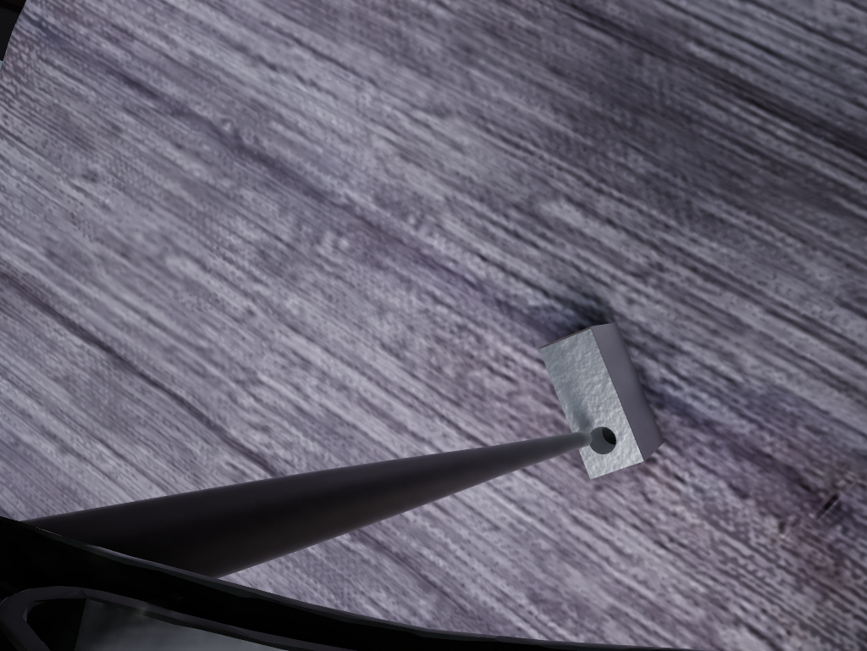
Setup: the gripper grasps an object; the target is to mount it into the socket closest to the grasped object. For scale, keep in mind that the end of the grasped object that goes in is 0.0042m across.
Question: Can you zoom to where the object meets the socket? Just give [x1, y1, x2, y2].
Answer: [540, 390, 640, 490]
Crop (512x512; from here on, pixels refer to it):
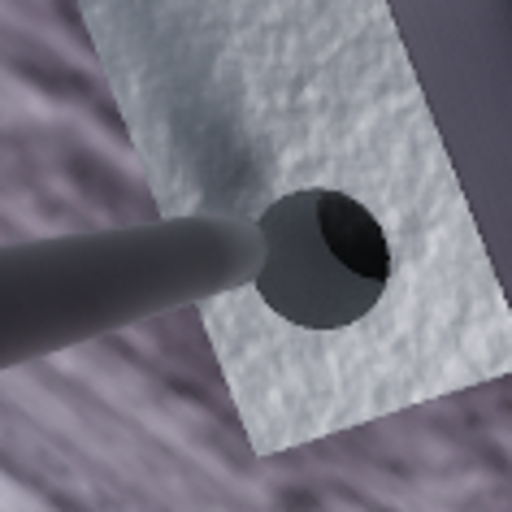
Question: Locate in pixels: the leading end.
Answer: (233,247)
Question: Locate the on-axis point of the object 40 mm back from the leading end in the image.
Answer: (11,303)
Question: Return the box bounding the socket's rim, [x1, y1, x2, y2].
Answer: [248, 188, 389, 329]
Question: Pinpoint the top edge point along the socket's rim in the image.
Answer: (319,187)
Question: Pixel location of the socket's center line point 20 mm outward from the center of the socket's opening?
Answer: (227,321)
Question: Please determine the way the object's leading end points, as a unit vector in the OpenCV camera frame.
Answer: [0.37, 0.05, 0.93]
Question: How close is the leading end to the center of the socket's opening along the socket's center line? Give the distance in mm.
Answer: Unclear when looking along the axis: roughly 0 to 16 mm. A side view would settle it.
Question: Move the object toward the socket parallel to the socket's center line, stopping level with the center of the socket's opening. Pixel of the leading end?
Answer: (255,233)
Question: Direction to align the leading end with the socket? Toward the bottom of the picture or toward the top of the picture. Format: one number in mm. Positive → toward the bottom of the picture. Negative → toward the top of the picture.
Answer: 1.1
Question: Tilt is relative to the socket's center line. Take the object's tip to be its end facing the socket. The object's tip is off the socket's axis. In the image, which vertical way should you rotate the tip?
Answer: Up
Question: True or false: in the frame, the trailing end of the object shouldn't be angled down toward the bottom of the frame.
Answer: False
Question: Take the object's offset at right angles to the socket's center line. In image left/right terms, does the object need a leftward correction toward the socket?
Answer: No
